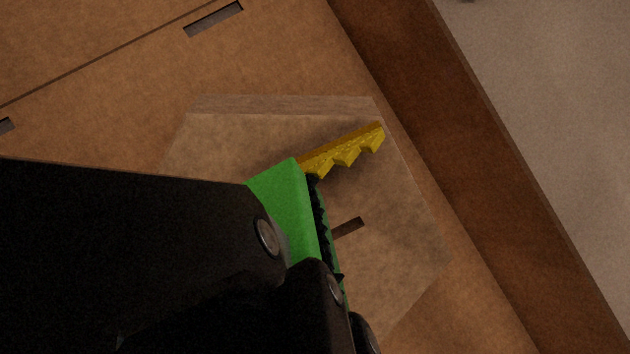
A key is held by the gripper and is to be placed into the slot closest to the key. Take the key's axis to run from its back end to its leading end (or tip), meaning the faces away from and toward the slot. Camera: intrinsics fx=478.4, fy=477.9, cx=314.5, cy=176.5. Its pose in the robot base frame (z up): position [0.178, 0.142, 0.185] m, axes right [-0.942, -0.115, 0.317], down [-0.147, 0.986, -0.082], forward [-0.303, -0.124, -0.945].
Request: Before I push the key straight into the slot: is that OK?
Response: Not yet. Tilt the key's back end 10° toward the viewer, pivoting on its leading end. Move the key 31.2 mm away from the viewer. Then slide it straight in.
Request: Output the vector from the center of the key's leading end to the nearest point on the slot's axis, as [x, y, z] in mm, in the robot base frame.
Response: [-5.6, 26.6, -15.4]
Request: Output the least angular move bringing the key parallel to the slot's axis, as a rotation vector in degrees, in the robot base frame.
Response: [10, 1, -3]
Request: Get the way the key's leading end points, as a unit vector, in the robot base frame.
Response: [-0.15, -0.66, -0.74]
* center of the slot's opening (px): x=284, y=258
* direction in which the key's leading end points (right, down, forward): [-0.02, -0.57, 0.82]
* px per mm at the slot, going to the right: 3.5
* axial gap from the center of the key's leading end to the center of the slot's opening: 4.4 mm
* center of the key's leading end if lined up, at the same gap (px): x=283, y=266
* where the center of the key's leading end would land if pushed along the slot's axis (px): x=291, y=158
